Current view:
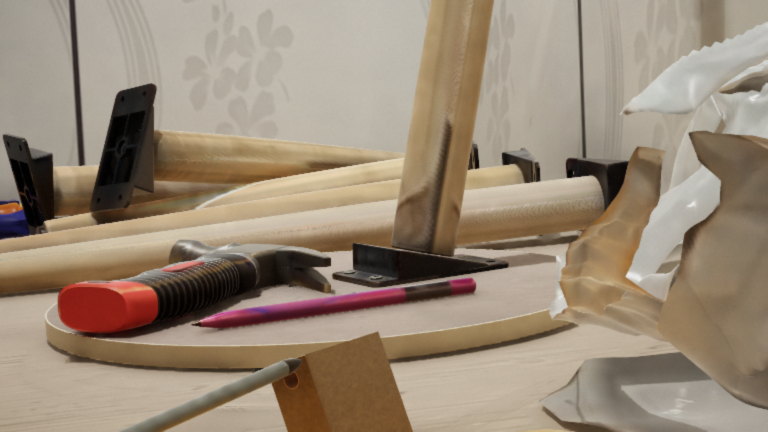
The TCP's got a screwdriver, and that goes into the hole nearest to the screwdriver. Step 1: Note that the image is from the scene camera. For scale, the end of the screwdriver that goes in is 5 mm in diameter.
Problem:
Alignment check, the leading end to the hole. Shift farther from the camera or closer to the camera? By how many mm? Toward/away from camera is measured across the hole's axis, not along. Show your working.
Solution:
Leading end at (300, 361), hole at (290, 379)
Gap along the axis ≈ 2.2 mm
Pushed straight in, it lands at (305, 359)
Its miss has a component of 19.4 px closer to the camera
Scale that way ≈ 2.38 px/mm
Offset = 19.4 / 2.38 = 8.2 mm
=> 8.2 mm farther
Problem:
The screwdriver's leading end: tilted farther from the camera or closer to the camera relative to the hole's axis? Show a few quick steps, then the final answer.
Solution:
If it were straight, the screwdriver would be seen about 41° from end-on
It's seen about 37° from end-on
Its back end leans 41 - 37 = 4° closer to the camera, so its leading end points farther from the camera
=> Farther
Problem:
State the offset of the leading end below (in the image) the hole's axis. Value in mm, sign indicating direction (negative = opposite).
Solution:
-4.5
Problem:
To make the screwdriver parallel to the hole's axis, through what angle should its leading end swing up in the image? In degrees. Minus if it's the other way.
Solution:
-4
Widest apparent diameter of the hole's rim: 18 px
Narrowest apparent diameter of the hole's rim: 13 px
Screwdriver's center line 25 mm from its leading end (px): (254, 381)
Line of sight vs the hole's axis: 42°
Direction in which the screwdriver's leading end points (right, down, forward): [0.50, -0.16, 0.85]
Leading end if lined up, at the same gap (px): (286, 380)
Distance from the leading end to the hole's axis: 9.3 mm
